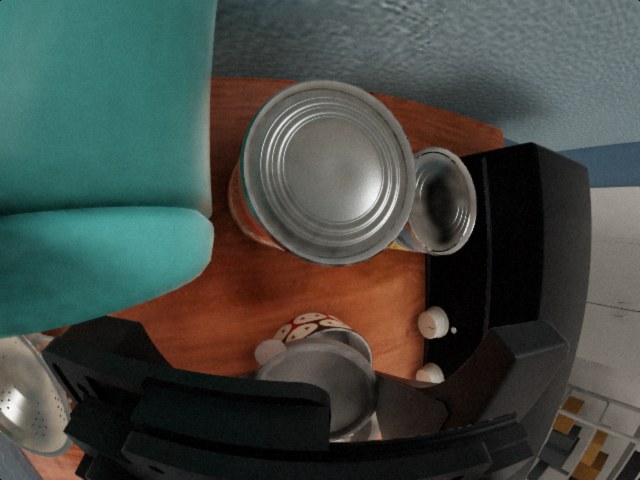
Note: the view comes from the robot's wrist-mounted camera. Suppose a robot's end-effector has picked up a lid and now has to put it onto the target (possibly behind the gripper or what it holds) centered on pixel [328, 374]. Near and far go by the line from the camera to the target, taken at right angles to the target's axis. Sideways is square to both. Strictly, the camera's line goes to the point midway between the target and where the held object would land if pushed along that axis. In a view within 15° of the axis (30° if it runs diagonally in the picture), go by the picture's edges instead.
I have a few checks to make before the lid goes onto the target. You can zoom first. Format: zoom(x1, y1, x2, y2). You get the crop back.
zoom(160, 230, 410, 480)
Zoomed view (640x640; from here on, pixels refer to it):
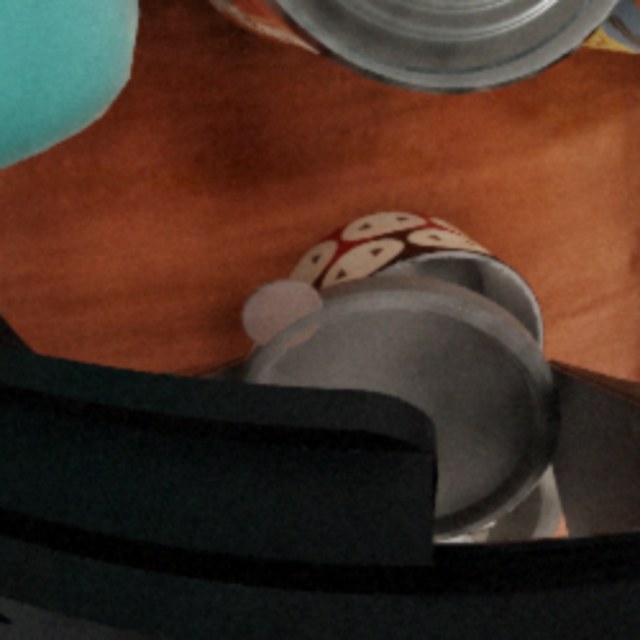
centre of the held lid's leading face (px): (396, 412)
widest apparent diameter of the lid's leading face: 313 px
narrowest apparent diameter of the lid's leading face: 248 px
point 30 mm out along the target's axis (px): (490, 435)
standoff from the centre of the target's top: 15.6 mm
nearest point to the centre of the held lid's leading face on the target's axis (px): (459, 402)
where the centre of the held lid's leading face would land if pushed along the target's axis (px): (372, 377)

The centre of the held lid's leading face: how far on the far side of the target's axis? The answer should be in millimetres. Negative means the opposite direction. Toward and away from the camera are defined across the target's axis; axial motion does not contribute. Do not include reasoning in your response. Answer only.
-8.5

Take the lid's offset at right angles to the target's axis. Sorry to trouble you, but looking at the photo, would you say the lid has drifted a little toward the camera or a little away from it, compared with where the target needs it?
toward

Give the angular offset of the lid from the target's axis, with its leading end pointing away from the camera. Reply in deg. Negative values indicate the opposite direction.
12

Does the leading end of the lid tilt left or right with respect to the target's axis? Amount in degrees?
right, 19°

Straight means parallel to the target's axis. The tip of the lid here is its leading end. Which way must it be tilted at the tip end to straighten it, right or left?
left

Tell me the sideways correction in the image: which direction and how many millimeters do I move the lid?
Right, 12.2 mm
